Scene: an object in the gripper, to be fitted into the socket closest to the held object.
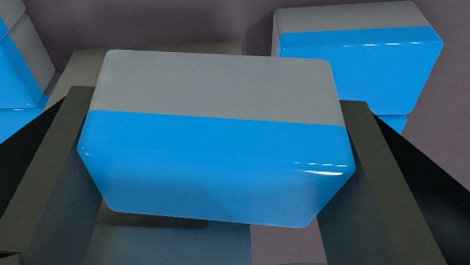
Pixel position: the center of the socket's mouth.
(125, 180)

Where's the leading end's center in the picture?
(206, 172)

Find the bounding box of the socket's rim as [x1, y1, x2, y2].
[30, 142, 211, 230]

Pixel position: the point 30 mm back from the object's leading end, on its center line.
(211, 115)

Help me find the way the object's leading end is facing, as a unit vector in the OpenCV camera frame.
[0.04, 0.64, 0.77]

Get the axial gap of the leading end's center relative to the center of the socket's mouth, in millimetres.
7.1 mm

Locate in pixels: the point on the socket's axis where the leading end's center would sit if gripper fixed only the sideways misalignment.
(120, 167)

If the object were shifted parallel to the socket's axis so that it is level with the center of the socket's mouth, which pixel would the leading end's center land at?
(209, 185)

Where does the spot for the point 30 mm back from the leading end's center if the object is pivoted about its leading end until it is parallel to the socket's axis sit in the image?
(195, 100)

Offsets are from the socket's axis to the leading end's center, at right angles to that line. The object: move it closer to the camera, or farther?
Farther

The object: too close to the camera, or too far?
Too close

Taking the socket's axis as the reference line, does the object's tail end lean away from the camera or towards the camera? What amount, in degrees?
towards, 10°

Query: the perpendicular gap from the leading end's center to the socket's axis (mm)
26.3 mm
